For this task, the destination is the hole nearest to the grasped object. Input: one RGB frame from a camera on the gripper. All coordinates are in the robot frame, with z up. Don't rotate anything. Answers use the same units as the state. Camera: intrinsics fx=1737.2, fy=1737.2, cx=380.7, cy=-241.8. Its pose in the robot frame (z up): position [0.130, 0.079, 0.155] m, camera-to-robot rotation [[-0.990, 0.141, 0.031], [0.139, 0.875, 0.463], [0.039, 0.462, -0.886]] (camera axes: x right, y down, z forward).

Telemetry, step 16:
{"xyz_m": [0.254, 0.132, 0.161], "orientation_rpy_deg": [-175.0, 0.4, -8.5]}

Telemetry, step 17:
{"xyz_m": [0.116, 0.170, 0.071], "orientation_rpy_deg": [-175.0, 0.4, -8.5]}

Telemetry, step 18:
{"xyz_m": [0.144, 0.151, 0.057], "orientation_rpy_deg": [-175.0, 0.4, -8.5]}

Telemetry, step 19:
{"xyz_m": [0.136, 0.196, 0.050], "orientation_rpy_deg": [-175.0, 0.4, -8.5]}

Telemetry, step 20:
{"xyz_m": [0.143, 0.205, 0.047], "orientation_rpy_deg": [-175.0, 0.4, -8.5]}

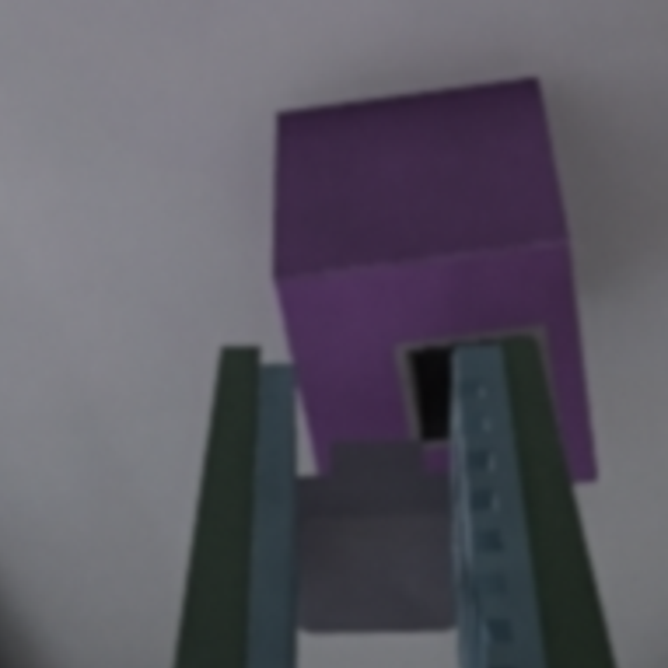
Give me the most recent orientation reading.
[-175.0, 0.4, -8.5]
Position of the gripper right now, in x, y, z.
[0.143, 0.205, 0.047]
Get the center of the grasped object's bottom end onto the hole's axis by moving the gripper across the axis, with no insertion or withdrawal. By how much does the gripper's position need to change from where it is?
[-0.010, 0.005, 0.000]
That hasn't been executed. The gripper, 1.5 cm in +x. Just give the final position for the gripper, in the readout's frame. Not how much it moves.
[0.158, 0.205, 0.047]
